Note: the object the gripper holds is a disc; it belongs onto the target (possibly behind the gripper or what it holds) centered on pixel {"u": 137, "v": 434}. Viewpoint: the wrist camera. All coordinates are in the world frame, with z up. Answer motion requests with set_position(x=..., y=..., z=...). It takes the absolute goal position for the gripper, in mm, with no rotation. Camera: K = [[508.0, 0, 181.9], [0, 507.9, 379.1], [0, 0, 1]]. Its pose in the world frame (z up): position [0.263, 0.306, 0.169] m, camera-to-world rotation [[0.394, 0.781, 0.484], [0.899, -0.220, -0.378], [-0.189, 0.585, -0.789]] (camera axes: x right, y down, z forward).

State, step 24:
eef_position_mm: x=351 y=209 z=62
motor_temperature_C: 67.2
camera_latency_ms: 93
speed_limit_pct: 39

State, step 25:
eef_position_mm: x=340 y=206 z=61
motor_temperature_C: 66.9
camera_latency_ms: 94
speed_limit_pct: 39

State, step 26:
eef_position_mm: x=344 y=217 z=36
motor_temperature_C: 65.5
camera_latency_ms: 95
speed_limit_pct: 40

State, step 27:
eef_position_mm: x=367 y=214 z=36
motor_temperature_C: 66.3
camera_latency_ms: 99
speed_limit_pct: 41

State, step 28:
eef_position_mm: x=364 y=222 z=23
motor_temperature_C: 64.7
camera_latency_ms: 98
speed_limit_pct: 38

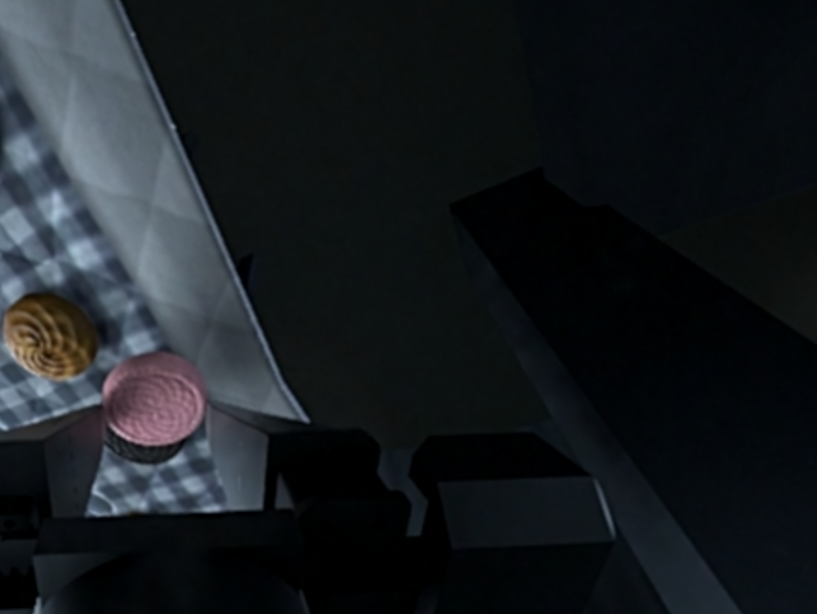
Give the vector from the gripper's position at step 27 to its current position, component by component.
x=-3 y=8 z=-13
